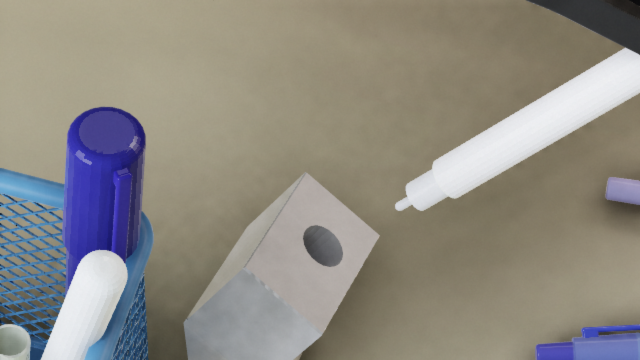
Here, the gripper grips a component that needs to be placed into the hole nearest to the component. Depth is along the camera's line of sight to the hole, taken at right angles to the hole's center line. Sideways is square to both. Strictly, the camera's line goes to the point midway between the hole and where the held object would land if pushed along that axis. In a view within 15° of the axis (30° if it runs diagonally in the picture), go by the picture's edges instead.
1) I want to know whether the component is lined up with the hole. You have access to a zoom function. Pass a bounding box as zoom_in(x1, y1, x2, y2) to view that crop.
zoom_in(270, 120, 500, 350)
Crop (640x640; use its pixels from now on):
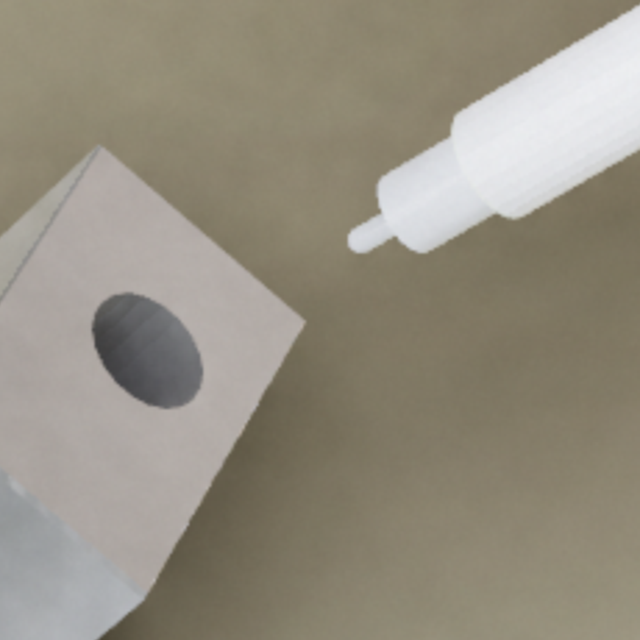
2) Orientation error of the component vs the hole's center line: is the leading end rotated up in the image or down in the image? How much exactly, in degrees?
Up, 10°
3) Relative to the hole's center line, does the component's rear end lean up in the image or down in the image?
Down
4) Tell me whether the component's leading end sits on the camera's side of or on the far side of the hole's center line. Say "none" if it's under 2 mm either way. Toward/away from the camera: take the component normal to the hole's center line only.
Far side
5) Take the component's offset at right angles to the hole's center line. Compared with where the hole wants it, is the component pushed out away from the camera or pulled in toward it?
Pushed out
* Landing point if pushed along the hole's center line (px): (208, 370)
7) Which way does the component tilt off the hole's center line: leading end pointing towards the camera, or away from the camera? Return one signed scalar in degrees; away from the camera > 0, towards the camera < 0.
-10
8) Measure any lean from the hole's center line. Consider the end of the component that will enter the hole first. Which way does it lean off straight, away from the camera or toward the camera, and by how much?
Toward the camera, 10°
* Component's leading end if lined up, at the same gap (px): (289, 224)
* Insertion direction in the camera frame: [-0.55, 0.52, 0.65]
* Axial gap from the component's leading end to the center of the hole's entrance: 24.8 mm
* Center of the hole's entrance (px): (147, 350)
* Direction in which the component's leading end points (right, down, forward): [-0.74, 0.45, 0.51]
